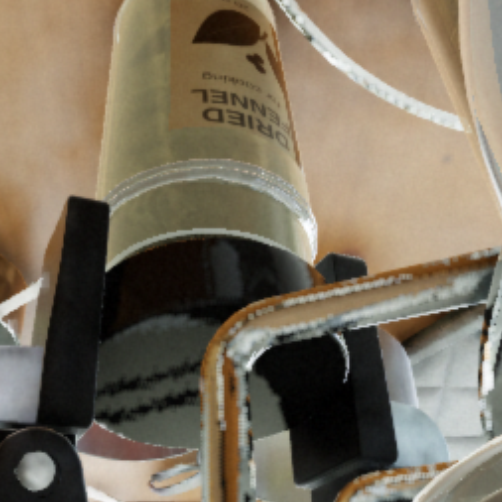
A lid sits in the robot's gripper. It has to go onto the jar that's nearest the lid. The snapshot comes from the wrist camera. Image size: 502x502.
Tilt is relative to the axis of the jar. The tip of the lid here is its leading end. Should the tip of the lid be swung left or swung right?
It should be swung right.

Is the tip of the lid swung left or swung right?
It's swung left.

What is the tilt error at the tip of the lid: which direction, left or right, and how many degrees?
Left, 4°
